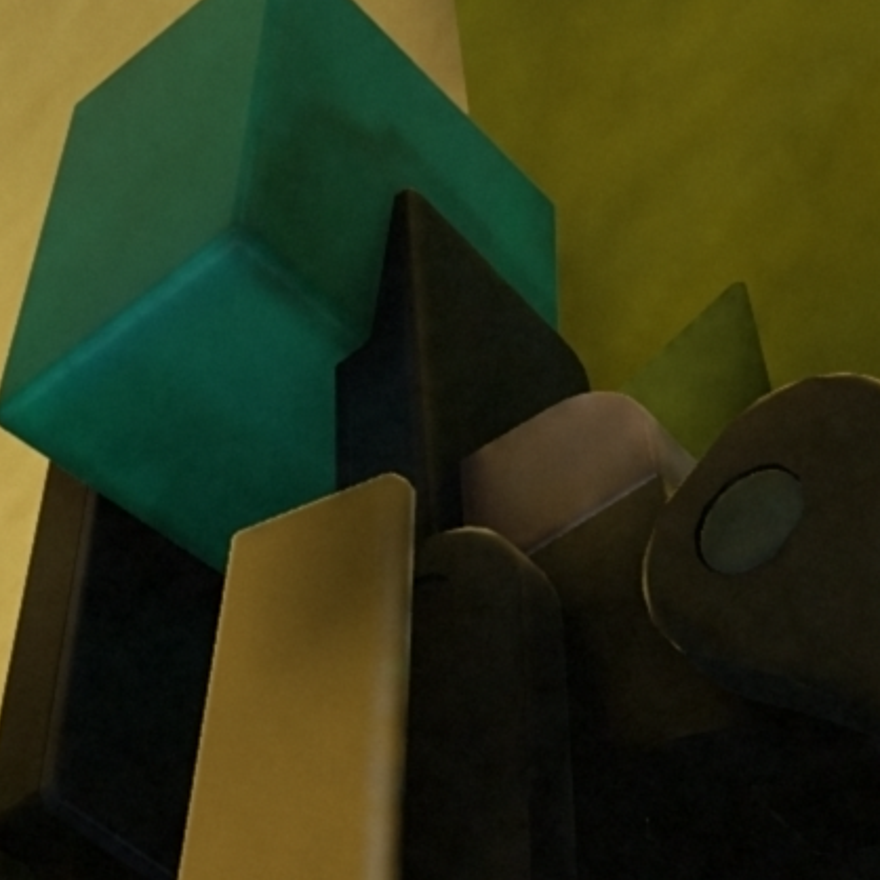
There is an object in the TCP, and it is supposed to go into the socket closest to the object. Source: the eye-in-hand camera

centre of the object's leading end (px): [454, 418]
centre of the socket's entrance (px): [683, 514]
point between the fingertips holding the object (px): [315, 397]
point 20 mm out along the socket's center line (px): [508, 446]
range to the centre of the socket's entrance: 14.9 cm
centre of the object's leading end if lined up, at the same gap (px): [470, 431]
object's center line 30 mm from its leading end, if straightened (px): [121, 287]
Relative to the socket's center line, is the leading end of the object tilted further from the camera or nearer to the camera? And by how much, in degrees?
further, 2°
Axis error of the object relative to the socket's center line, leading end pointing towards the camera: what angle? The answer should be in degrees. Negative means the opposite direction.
-2
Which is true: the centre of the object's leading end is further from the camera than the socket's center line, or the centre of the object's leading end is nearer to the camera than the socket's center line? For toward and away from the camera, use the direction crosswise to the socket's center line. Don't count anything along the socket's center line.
further
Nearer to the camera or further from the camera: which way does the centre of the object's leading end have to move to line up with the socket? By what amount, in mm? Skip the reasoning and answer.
nearer, 2.6 mm
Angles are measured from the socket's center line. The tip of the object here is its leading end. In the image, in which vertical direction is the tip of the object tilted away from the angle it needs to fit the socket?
Down
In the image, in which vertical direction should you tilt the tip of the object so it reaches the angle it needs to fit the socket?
Up
